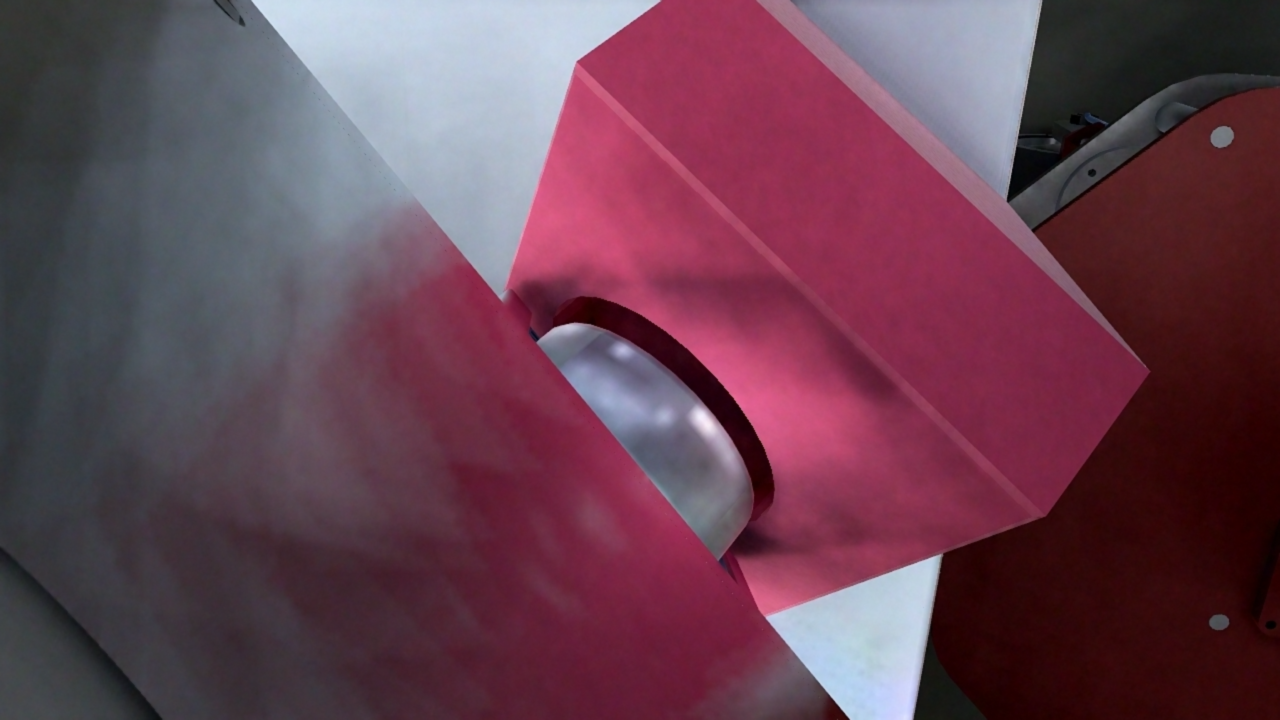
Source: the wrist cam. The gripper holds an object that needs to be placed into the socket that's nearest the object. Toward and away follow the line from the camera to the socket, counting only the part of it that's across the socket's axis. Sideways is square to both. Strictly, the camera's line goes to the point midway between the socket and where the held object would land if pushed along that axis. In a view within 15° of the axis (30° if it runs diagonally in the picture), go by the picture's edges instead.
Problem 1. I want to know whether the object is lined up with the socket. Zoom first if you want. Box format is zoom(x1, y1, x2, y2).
zoom(350, 110, 820, 580)
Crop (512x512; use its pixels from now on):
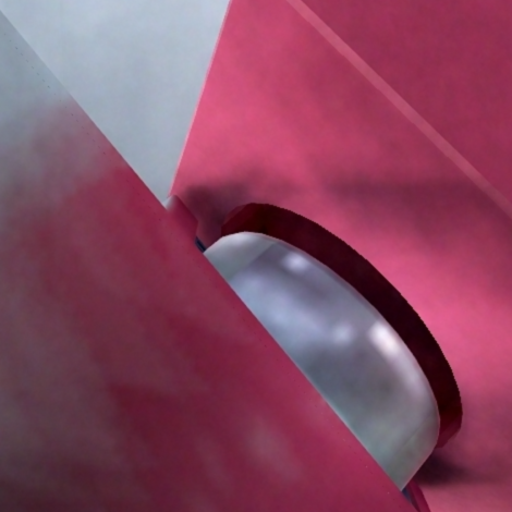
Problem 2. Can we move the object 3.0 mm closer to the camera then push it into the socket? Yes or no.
Yes. It's already straight, so go ahead.
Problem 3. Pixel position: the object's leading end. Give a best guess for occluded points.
(325, 343)
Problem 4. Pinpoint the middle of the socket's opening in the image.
(334, 331)
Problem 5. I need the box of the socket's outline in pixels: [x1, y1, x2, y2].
[221, 204, 461, 448]
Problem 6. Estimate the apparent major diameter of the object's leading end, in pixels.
295 px
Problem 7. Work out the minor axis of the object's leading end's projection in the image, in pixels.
116 px
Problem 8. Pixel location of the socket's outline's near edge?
(387, 279)
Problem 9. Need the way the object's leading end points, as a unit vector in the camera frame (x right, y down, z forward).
[0.65, -0.63, 0.42]
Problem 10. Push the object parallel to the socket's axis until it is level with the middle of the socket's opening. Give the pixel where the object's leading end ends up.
(330, 338)
